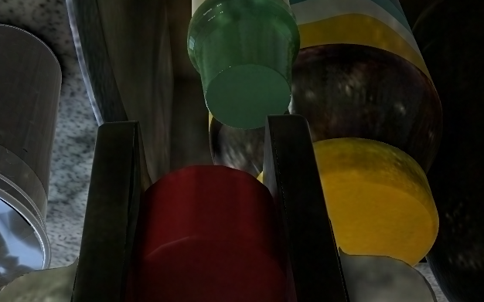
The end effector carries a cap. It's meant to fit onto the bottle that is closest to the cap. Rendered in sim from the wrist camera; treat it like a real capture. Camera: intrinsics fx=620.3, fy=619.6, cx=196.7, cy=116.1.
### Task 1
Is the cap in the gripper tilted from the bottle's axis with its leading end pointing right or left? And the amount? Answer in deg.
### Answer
Left, 1°

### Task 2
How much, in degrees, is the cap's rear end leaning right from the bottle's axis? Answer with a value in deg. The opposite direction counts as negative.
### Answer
1

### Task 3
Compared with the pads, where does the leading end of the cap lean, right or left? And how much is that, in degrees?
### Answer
0°

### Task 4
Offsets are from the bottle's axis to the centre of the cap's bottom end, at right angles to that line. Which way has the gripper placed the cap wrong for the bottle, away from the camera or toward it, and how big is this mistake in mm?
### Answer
Toward the camera, 2.7 mm.

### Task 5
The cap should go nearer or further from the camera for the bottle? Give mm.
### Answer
Further, 2.7 mm.

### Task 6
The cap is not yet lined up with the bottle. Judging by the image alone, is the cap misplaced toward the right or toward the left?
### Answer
Toward the left

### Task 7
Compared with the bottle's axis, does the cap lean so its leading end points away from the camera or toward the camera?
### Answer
Away

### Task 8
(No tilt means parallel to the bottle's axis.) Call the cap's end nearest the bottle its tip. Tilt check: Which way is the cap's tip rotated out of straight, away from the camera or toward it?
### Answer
The tip is rotated 4° away from the camera.
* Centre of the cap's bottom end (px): x=207, y=217
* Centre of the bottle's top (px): x=247, y=98
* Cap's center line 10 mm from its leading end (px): x=208, y=266
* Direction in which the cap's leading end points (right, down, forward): [-0.01, -0.61, 0.80]
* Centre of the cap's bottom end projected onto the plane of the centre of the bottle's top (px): x=207, y=89
